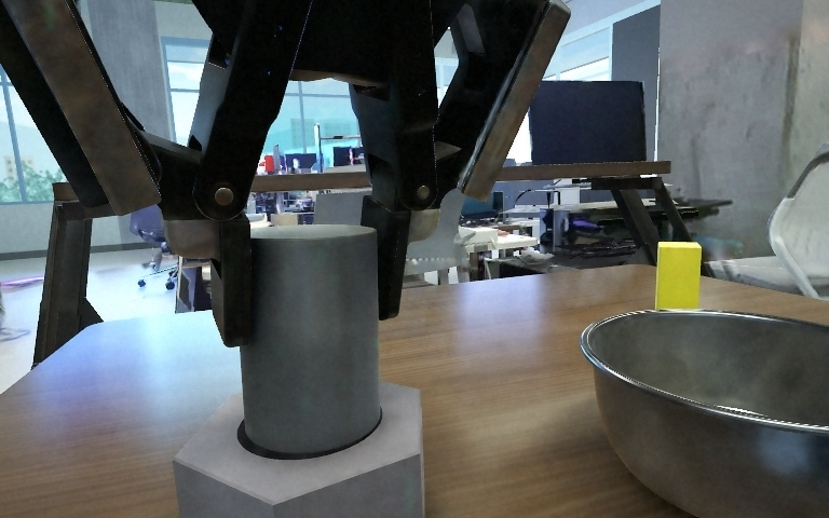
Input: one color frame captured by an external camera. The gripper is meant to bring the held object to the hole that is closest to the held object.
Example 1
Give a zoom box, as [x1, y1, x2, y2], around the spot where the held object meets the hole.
[160, 160, 510, 510]
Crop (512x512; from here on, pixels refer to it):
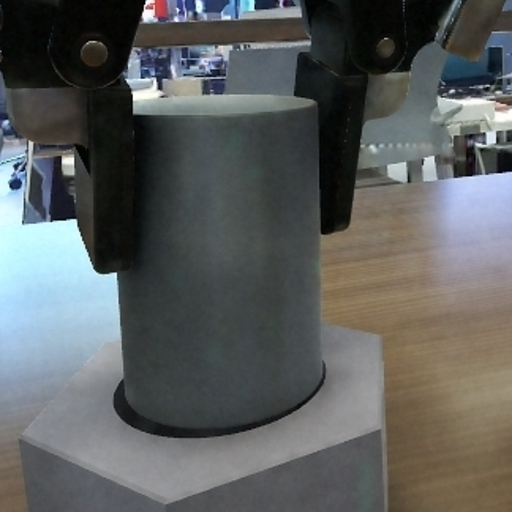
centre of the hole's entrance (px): (222, 378)
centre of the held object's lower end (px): (226, 375)
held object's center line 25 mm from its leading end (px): (222, 270)
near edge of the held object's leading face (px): (231, 428)
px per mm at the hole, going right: 4.5
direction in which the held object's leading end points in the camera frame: [0.01, 0.99, 0.16]
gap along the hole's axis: 1.8 mm
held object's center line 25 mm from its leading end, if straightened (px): (218, 270)
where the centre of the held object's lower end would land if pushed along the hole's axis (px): (227, 383)
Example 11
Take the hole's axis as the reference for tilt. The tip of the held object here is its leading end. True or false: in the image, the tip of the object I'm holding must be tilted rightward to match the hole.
True
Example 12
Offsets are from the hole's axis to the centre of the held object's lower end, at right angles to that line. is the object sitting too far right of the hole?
yes
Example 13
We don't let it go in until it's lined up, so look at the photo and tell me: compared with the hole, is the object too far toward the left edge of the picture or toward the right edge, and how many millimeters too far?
Toward the right edge, 0.9 mm
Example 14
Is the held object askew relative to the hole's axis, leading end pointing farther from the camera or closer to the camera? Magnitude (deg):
0.5° farther
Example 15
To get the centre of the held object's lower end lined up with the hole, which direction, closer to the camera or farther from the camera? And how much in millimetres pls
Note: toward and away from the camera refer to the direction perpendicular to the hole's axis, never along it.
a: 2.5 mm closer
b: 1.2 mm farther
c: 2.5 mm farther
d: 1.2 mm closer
c
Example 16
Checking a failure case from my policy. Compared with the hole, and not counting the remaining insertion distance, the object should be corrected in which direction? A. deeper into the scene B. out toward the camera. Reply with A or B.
A
